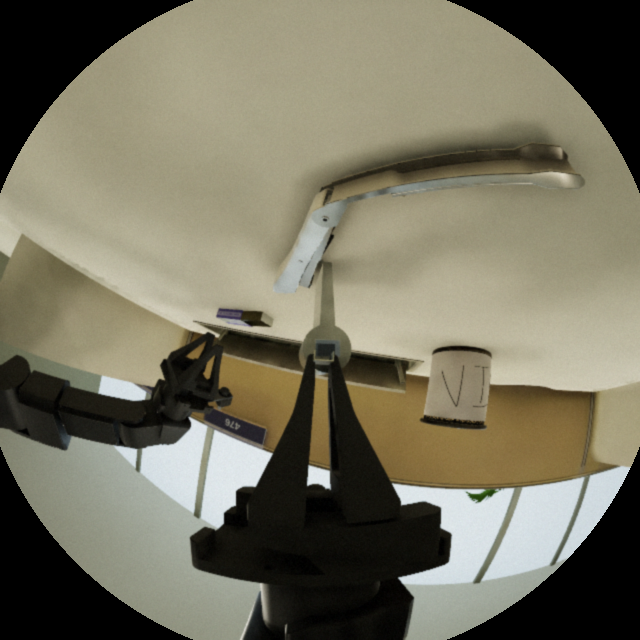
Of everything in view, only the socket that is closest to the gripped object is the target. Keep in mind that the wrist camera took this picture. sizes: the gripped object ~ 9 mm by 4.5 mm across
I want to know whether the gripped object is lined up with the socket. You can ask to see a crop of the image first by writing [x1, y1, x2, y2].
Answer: [270, 310, 370, 410]
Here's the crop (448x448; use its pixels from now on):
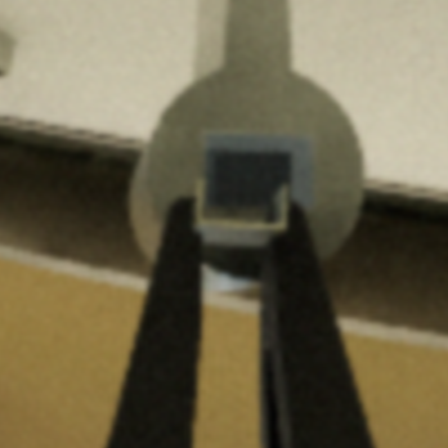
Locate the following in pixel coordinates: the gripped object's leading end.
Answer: (230, 226)
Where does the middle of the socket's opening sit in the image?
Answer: (258, 170)
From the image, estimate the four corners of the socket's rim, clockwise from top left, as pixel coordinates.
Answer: (205, 133), (311, 136), (312, 208), (204, 205)
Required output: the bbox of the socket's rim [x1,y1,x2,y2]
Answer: [204, 133, 312, 208]
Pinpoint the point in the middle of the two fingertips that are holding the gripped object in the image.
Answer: (234, 216)
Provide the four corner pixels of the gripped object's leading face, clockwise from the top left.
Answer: (195, 205), (268, 210), (266, 246), (193, 242)
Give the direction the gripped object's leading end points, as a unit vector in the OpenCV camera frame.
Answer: [-0.04, 0.25, 0.97]
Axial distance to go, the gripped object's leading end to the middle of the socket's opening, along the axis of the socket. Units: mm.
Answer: Can't tell exactly from nearly end-on: roughly 0 to 9 mm. A look from the side would settle it.
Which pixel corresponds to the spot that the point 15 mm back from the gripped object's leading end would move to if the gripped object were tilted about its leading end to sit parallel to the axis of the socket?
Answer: (252, 213)
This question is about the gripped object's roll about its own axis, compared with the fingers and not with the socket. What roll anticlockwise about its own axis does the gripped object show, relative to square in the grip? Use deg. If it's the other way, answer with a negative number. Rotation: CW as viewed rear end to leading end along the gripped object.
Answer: -2
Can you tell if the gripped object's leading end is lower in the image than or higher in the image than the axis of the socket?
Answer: Lower
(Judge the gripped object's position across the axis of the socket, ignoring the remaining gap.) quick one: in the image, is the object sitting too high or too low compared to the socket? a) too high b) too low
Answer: b
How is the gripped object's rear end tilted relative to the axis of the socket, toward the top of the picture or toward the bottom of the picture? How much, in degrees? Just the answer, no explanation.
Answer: 0 degrees
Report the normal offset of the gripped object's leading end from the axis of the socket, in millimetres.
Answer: 8.0 mm
